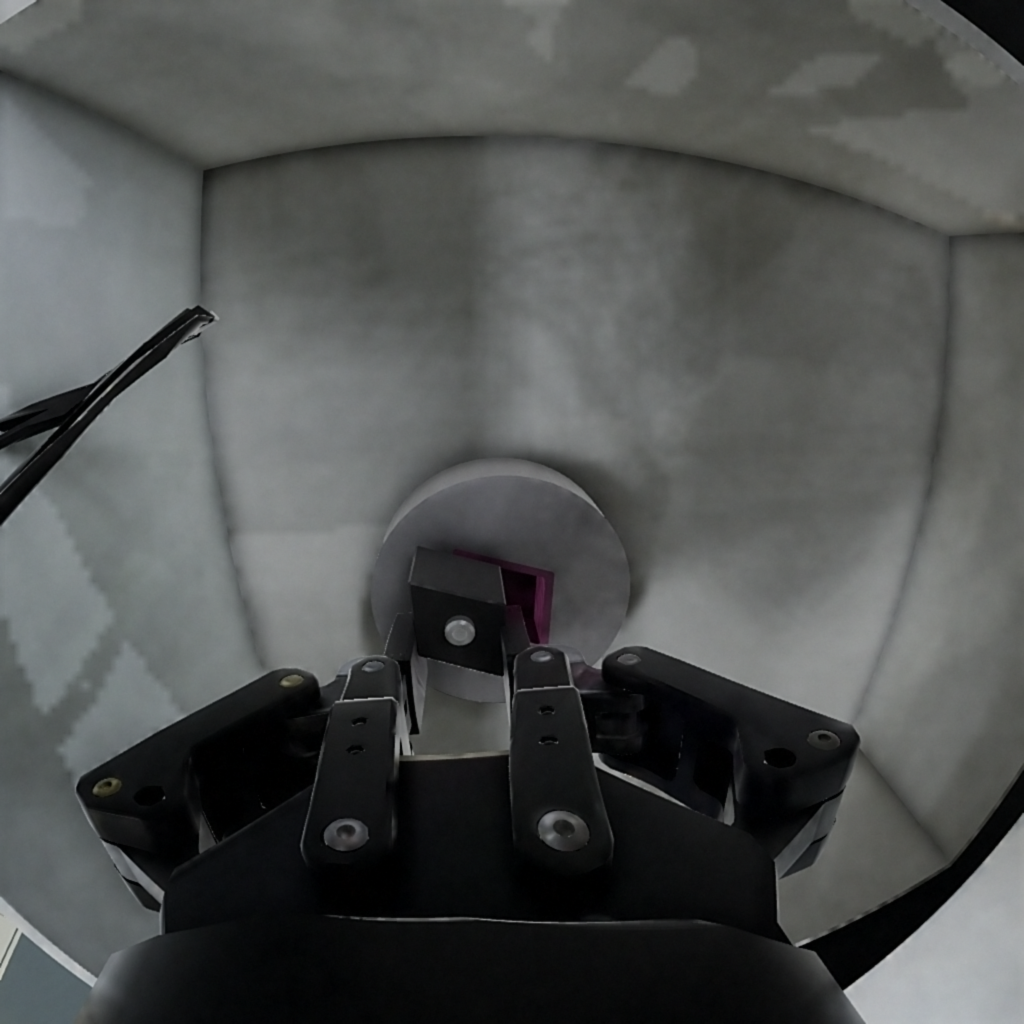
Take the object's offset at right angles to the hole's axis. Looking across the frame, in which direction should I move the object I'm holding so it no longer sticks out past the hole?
To the right.
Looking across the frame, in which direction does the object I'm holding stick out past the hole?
To the left.
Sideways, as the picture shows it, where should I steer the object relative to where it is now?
Further right
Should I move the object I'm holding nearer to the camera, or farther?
I should move it farther.
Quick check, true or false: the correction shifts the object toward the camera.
False
